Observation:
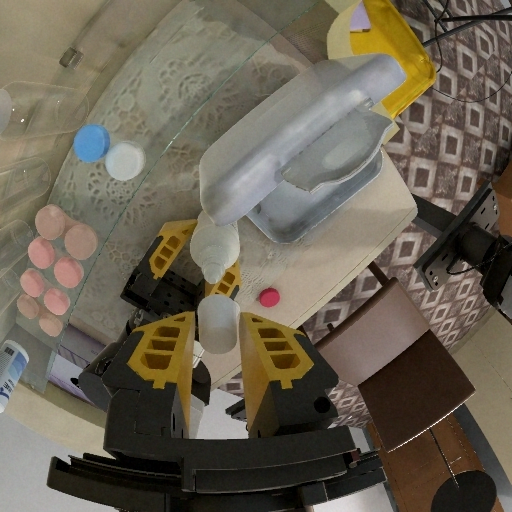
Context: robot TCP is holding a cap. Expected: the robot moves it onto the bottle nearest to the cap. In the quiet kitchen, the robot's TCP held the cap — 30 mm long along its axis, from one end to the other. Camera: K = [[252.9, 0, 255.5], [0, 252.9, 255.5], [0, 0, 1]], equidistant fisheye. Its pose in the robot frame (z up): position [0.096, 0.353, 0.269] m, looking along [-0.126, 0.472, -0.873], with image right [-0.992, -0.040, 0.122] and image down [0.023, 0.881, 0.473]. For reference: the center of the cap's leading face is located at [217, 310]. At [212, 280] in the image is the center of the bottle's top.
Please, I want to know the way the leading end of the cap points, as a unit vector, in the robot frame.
[0.02, 0.13, -0.99]
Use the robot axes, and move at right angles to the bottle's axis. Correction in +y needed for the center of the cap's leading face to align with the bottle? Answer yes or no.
No
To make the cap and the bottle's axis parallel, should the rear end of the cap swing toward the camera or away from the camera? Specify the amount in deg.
Away, 7.7 degrees
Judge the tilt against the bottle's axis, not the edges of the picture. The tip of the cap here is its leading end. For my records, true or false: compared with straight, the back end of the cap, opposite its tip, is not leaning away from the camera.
True
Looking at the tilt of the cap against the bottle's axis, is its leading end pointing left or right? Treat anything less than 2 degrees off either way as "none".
none
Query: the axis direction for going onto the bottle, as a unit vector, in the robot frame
[0.00, 0.00, -1.00]
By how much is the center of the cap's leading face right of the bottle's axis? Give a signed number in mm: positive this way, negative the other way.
3.6
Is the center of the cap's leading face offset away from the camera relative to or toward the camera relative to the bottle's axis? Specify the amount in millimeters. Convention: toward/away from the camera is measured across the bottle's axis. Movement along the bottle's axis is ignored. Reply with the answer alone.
Away, 4.6 mm
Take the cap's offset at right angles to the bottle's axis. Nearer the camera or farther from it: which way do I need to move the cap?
Nearer the camera.
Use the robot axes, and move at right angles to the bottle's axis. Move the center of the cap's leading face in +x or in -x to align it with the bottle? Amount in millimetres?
+x, 3.2 mm
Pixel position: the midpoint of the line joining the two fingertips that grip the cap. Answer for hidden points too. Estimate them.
[218, 321]
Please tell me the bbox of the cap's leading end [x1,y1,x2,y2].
[197, 293, 237, 326]
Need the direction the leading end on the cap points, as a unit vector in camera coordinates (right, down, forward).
[-0.15, -0.35, 0.92]
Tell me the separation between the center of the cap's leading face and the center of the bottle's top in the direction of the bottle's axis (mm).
26.8 mm
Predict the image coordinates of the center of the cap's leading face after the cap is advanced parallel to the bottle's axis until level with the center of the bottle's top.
[217, 286]
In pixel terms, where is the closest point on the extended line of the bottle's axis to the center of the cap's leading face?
[211, 305]
